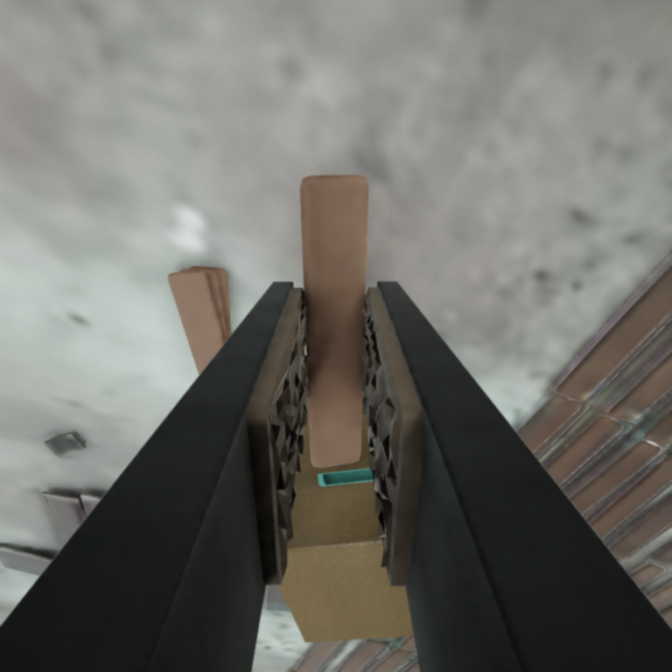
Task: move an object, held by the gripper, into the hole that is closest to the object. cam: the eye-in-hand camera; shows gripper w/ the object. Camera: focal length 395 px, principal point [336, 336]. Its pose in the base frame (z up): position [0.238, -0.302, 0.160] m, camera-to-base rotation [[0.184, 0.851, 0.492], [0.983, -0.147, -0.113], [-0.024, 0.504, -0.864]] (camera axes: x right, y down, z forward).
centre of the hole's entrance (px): [349, 476]
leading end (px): [336, 465]
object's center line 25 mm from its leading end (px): [336, 376]
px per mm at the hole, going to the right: 3.8
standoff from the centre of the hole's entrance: 10 mm
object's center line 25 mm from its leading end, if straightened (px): [314, 384]
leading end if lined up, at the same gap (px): [342, 449]
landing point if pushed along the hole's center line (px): [343, 493]
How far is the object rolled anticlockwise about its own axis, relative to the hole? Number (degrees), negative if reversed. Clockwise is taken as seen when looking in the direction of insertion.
13
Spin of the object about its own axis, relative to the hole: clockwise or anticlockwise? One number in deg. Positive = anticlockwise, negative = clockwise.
13
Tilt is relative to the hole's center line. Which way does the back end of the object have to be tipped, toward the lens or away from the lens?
Toward the lens
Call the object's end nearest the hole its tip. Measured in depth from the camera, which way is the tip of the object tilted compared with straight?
Toward the camera
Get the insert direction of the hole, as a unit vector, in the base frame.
[1.00, 0.00, 0.00]
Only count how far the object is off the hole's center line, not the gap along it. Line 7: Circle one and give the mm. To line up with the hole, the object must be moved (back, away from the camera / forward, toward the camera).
Back, away from the camera, 5 mm
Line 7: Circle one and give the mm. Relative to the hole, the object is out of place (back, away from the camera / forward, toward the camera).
Forward, toward the camera, 5 mm
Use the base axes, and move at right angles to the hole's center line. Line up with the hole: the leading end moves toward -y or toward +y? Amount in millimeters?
2 mm +y
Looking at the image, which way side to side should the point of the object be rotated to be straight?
Right
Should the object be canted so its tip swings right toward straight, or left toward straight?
Right
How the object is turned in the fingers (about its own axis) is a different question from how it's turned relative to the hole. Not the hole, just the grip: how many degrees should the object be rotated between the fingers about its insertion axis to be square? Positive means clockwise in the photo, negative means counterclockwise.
11°
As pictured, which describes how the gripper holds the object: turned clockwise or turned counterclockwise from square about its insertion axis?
It's held turned counterclockwise from square.
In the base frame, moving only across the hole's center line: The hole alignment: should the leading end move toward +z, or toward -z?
-z
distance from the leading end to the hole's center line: 5 mm
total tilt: 11°
